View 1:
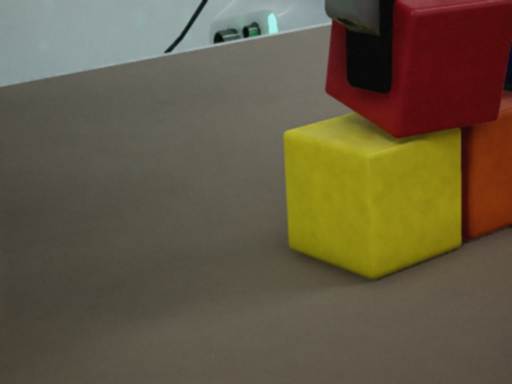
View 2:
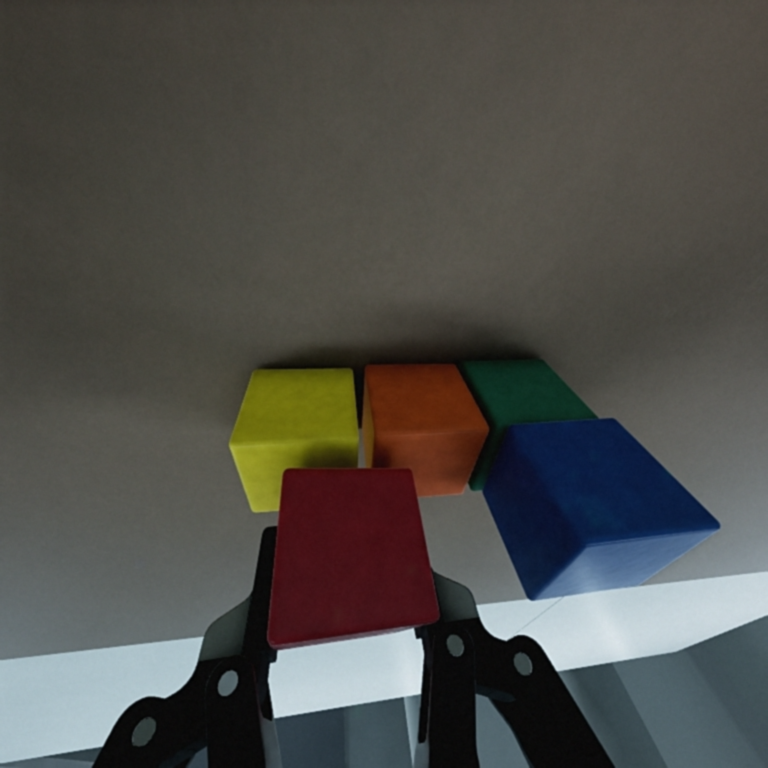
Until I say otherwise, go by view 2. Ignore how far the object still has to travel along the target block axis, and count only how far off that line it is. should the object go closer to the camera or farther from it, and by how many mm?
closer to the camera, 2 mm

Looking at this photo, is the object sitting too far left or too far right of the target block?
It's sitting too far right.

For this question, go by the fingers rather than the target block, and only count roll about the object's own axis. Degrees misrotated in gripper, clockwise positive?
+10.1°

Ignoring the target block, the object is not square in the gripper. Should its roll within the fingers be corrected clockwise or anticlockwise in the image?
Anticlockwise

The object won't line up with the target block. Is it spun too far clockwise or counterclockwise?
It's spun 8.5° too far clockwise.

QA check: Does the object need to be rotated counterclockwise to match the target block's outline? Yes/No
Yes

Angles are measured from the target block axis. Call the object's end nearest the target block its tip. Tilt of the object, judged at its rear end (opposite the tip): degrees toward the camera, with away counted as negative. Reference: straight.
-11.0°
